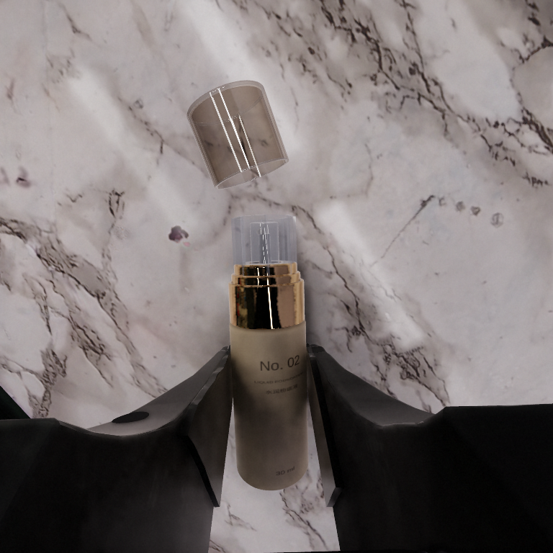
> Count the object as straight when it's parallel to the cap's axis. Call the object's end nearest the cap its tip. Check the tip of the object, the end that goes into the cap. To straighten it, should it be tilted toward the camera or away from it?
Toward the camera

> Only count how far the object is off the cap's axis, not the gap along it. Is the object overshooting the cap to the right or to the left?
left

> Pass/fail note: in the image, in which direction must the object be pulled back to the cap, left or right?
Right

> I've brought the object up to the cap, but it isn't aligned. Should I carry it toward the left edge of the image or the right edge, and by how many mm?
The right edge, 1.6 mm

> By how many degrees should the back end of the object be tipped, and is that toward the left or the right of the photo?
19°, toward the right.

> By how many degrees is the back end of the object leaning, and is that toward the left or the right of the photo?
19°, toward the left.
